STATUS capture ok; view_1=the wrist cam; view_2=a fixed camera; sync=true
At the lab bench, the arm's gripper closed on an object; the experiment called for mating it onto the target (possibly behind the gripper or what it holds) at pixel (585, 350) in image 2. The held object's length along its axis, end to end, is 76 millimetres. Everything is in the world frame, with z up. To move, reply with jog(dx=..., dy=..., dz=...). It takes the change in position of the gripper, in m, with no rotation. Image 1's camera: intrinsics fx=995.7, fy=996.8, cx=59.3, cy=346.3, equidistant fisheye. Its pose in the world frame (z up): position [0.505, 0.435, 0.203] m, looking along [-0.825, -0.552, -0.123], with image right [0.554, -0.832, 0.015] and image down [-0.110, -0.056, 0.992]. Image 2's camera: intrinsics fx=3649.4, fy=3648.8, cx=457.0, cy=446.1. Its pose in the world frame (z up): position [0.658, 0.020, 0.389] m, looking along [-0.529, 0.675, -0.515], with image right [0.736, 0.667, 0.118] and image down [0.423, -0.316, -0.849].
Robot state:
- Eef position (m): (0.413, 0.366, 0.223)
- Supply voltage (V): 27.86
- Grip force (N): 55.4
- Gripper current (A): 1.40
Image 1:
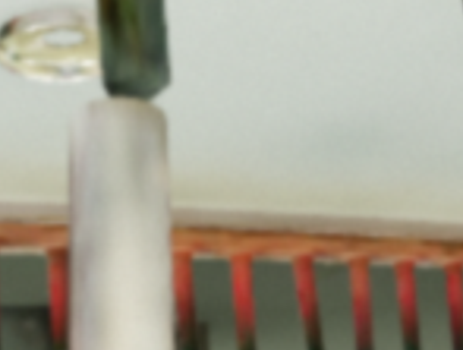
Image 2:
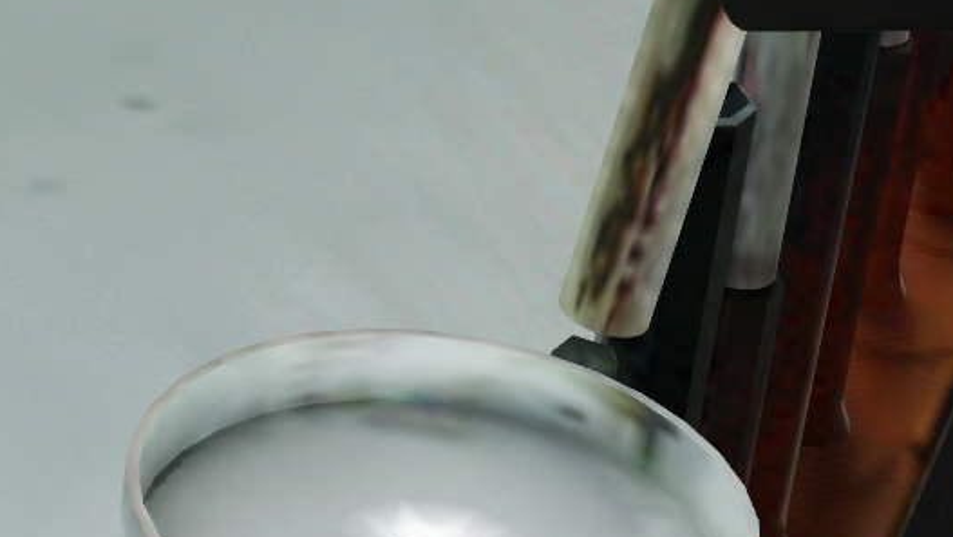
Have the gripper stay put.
jog(dx=0.000, dy=0.000, dz=0.000)
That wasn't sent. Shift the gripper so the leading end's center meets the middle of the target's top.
jog(dx=0.000, dy=-0.003, dz=-0.005)
